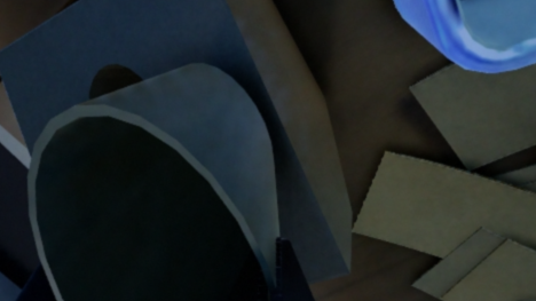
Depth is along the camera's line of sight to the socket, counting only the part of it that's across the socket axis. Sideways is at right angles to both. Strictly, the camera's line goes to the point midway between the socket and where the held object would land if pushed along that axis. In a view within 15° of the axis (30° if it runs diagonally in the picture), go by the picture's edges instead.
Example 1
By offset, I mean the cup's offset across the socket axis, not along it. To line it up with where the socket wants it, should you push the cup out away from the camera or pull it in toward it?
Push out
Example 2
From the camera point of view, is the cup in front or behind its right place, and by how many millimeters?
In front, 28.6 mm
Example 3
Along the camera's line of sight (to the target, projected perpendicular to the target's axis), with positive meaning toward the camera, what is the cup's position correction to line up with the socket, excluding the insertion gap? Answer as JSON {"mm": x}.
{"mm": -28.6}
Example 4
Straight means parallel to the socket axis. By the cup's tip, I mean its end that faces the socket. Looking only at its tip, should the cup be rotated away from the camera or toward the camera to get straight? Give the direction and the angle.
Toward the camera, 6°
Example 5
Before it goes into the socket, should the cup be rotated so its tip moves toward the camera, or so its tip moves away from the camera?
It should be rotated so its tip moves toward the camera.
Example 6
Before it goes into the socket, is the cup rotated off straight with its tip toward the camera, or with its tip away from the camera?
It's rotated with its tip away from the camera.
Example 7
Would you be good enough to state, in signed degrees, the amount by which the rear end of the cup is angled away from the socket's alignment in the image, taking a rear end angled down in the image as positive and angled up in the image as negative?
+12°
